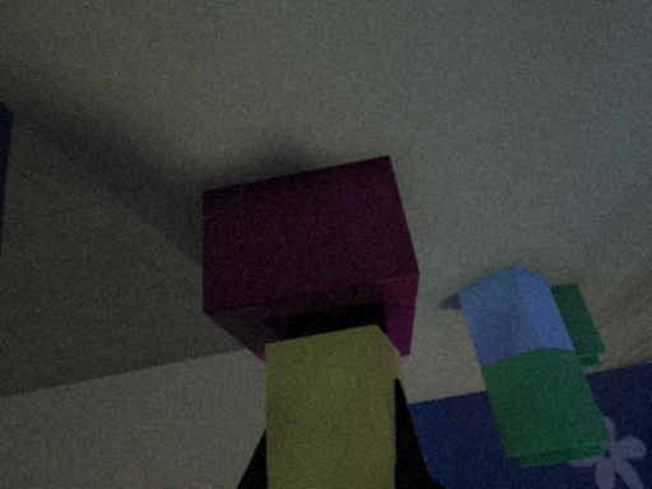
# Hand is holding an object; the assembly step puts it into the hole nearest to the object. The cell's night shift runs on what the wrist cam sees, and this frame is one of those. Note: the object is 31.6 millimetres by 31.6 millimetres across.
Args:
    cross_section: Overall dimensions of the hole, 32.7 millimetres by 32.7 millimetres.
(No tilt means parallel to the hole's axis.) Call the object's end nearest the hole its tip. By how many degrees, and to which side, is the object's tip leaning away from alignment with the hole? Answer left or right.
3 degrees, right
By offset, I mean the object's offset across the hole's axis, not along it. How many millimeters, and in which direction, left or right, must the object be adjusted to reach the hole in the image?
1 mm, left
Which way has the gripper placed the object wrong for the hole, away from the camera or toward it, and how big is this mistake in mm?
Away from the camera, 2 mm.
